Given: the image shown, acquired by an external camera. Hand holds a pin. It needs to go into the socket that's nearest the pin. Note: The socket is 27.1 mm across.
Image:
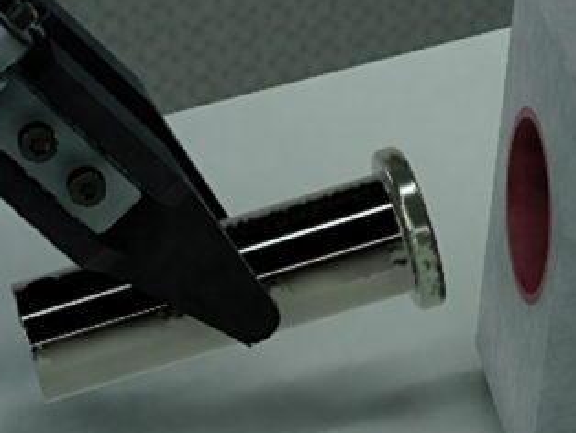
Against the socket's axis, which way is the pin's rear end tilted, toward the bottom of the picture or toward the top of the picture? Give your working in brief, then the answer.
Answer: Leading end at [420, 224]
50 mm back along its center line: [117, 316]
If it were straight, that would be at [105, 232]
The difference has a component of 84.7 px toward the bottom of the picture
At about 6.39 px/mm, that's 84.7 / 6.39 = 13.3 mm
Its rear end leans asin(13.3 / 50) = 15° that way, so its leading end points toward the top of the picture
Answer: Down
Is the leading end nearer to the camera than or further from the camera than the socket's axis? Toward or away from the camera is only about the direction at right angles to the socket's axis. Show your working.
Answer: Leading end at [420, 224], socket at [527, 205]
Gap along the axis ≈ 13.5 mm
Pushed straight in, it lands at [504, 222]
Its miss has a component of 24.0 px further from the camera
Scale that way ≈ 1.47 px/mm
Offset = 24.0 / 1.47 = 16.3 mm
Answer: Further
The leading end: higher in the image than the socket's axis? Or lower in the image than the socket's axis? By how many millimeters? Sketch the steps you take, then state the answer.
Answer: Leading end at [420, 224], socket at [527, 205]
Gap along the axis ≈ 13.5 mm
Pushed straight in, it lands at [504, 222]
Its miss has a component of 16.3 px toward the bottom of the picture
Scale that way ≈ 6.43 px/mm
Offset = 16.3 / 6.43 = 2.5 mm
Answer: Lower, 2.5 mm
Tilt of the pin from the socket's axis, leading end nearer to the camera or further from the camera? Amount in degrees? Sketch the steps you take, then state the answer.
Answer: If it were straight, the pin would be seen about 79° from end-on
It's seen about 82° from end-on
Its rear end leans 82 - 79 = 3° further from the camera, so its leading end points nearer to the camera
Answer: Nearer, 3°
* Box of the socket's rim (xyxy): [507, 116, 549, 294]
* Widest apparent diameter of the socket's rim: 178 px
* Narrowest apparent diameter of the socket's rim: 41 px
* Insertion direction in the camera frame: [0.99, -0.02, 0.11]
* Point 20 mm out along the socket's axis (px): [398, 208]
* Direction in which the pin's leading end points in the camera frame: [0.96, -0.29, 0.06]
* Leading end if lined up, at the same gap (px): [440, 207]
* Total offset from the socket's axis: 16.6 mm
